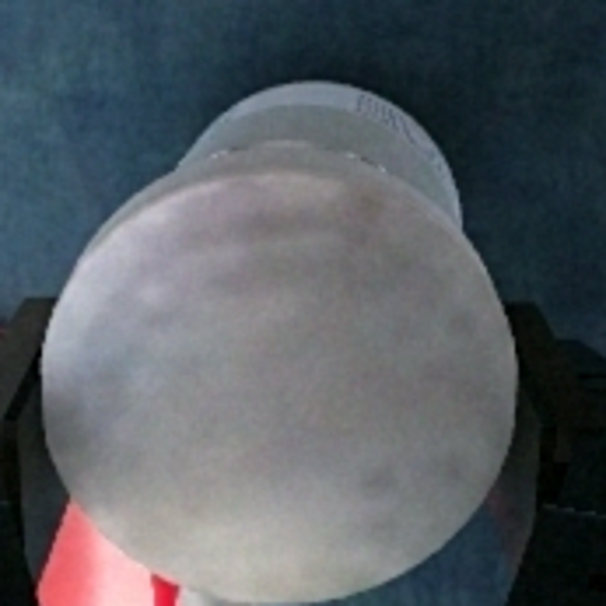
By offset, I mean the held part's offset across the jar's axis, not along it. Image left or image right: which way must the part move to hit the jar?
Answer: Image left
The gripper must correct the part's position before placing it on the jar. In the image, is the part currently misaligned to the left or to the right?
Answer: To the right
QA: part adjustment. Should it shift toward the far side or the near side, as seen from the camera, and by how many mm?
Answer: Far side, 4 mm
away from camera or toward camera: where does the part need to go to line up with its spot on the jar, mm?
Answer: away from camera, 4 mm
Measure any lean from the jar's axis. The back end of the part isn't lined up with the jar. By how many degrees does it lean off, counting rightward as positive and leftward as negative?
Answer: +6°
